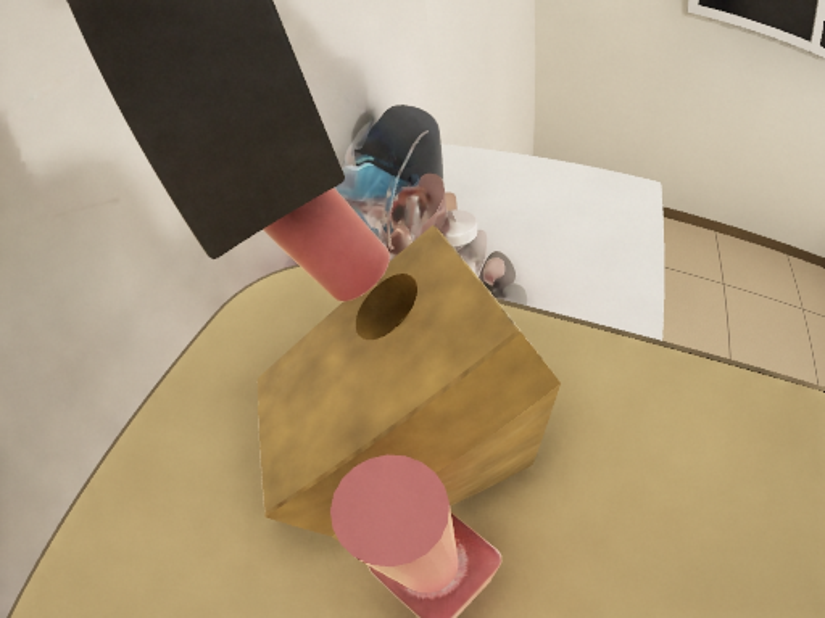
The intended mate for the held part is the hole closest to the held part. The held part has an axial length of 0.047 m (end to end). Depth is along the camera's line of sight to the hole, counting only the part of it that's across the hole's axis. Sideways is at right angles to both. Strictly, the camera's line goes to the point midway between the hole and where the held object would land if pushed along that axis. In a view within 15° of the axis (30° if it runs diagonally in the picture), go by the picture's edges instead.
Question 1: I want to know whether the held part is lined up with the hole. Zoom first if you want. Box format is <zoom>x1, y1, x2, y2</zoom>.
<zoom>240, 210, 480, 450</zoom>
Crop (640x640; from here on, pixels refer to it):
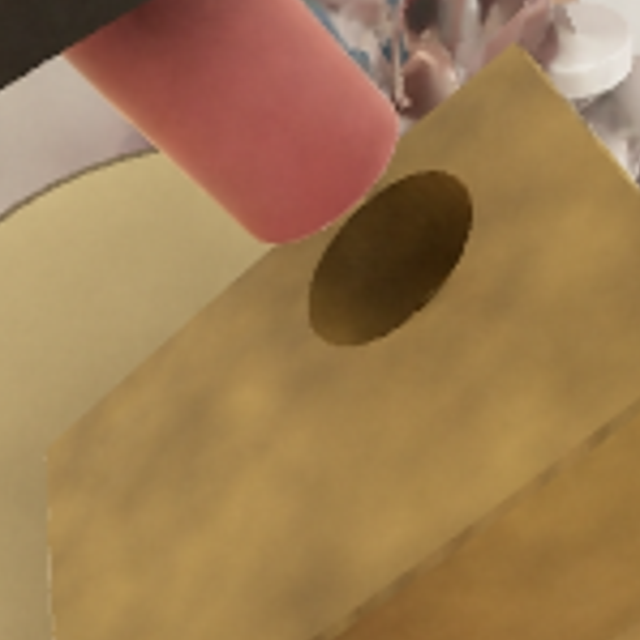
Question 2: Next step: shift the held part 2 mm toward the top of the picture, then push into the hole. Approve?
No. That move goes the wrong way. Swing the held part's rear end 4° toward the bottom of the picture, pivoting on its leading end. Shift the held part 2 mm toward the bottom of the picture. Then slide it straight in.
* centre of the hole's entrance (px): (386, 256)
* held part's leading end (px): (329, 178)
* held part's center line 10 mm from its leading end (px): (252, 95)
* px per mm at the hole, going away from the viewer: 6.7
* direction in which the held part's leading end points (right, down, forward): [0.52, 0.59, 0.62]
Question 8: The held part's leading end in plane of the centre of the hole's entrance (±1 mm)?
no
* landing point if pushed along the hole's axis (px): (401, 242)
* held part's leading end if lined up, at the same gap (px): (314, 192)
